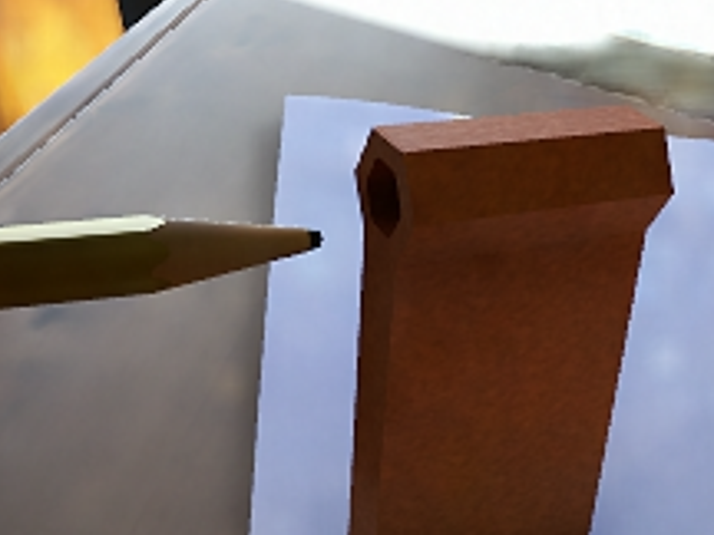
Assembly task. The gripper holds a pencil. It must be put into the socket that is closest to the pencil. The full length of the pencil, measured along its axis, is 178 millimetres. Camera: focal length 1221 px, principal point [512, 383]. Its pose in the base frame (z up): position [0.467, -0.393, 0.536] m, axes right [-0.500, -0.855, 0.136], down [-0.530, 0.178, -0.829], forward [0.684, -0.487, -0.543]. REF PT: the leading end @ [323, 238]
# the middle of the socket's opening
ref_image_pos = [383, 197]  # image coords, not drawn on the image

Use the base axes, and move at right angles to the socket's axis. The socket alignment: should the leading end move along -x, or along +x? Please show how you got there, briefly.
Move toward the bottom of the picture ≈ -3.4 mm, along [-0.48, 0.00, -0.88]
Move to the far side ≈ 1.9 mm, along [0.88, 0.00, -0.48]
x: -3.4 × -0.48 + 1.9 × 0.88 = 3.3 mm
Answer: +x
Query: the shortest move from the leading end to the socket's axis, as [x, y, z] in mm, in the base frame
[3.3, 0.0, 2.1]
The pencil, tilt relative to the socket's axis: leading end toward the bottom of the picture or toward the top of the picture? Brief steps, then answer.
Leading end at [323, 238]
20 mm back along its center line: [118, 257]
If it were straight, that would be at [125, 264]
The difference has a component of 6.7 px toward the top of the picture
At about 10.6 px/mm, that's 6.7 / 10.6 = 0.6 mm
Its tail end leans asin(0.6 / 20) = 2° that way, so its leading end points toward the bottom of the picture
Answer: down
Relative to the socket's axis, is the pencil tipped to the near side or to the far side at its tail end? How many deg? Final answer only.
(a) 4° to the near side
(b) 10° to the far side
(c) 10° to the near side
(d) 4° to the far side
b
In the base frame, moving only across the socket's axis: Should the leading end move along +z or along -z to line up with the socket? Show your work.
Move toward the bottom of the picture ≈ -3.4 mm, along [-0.48, 0.00, -0.88]
Move to the far side ≈ 1.9 mm, along [0.88, 0.00, -0.48]
z: -3.4 × -0.88 + 1.9 × -0.48 = 2.1 mm
Answer: +z
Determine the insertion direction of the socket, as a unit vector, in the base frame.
[0.00, -1.00, 0.00]
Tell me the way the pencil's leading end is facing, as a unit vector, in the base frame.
[-0.16, -0.99, 0.05]
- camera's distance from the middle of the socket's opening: 13.2 cm
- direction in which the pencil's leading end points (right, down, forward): [0.93, -0.13, 0.34]
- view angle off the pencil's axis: 78°
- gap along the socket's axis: 8.2 mm
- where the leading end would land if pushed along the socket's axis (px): [395, 229]
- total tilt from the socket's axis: 10°
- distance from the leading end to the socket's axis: 3.9 mm
